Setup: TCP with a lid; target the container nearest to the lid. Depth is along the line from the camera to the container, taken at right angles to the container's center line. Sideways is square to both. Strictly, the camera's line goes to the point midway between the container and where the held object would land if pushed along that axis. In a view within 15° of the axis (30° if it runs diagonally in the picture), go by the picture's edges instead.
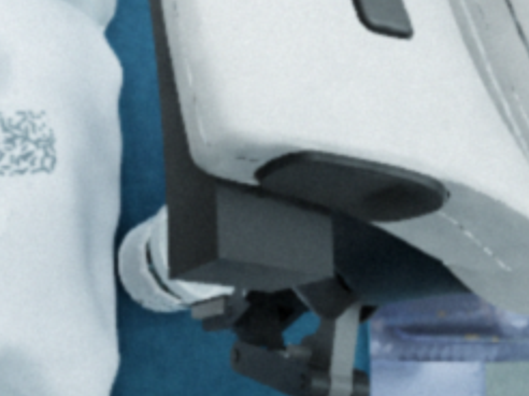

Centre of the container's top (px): [186, 257]
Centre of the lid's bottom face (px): [204, 249]
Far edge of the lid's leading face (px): [250, 232]
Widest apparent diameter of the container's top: 94 px
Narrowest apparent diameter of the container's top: 80 px
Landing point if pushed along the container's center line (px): [180, 257]

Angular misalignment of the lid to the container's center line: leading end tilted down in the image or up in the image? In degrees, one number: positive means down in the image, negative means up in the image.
+3

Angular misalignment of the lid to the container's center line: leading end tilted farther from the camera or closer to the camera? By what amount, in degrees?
Farther, 2 degrees
